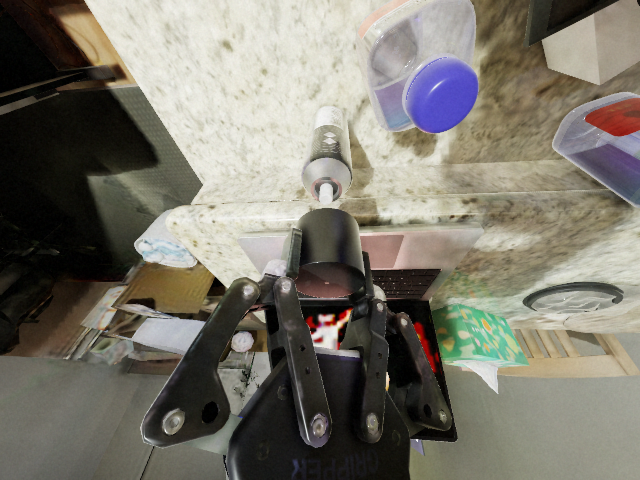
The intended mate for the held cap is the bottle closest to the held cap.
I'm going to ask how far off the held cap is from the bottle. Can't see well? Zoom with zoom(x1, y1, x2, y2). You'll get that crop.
zoom(280, 170, 390, 280)
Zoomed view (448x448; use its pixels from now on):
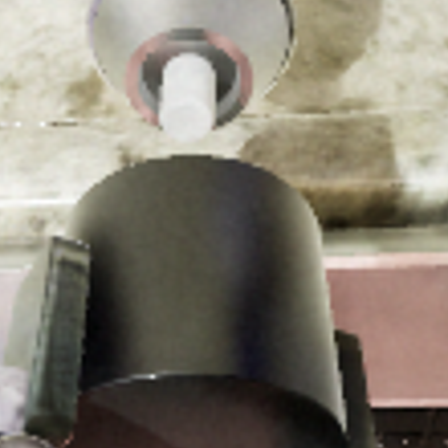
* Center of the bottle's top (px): (187, 123)
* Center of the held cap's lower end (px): (191, 250)
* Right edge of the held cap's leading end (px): (318, 251)
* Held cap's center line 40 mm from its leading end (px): (191, 424)
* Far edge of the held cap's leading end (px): (187, 325)
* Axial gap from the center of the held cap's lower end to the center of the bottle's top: 30.8 mm
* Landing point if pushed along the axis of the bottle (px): (194, 147)

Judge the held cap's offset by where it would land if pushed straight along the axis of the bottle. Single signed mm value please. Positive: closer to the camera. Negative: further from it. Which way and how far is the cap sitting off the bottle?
-6.7
